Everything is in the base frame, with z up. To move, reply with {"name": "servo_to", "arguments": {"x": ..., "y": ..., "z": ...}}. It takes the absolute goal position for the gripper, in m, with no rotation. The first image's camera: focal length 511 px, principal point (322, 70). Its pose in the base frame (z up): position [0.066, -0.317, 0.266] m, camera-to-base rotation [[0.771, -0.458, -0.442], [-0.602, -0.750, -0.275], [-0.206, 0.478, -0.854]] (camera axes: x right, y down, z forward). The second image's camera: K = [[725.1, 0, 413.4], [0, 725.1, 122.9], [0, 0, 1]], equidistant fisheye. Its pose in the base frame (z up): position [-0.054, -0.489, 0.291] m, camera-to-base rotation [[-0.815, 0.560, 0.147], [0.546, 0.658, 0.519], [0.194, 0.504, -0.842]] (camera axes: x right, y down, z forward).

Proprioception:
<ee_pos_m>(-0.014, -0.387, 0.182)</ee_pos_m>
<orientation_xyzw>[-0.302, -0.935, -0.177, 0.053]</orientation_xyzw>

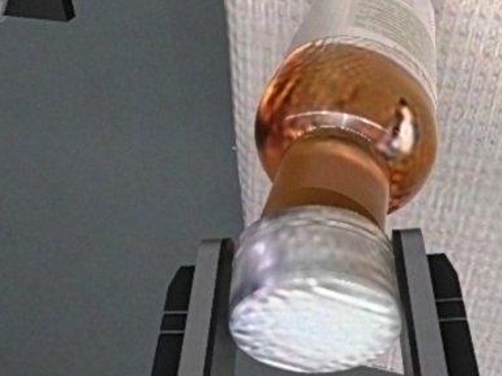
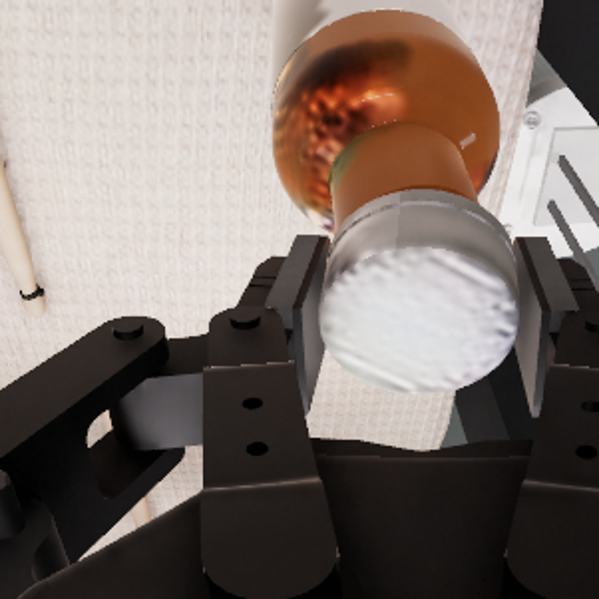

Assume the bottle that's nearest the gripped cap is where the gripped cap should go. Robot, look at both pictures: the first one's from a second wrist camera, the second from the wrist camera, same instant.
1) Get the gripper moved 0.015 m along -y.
{"name": "servo_to", "arguments": {"x": -0.014, "y": -0.402, "z": 0.182}}
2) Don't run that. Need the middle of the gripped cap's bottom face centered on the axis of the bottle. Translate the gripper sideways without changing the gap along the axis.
{"name": "servo_to", "arguments": {"x": -0.014, "y": -0.387, "z": 0.182}}
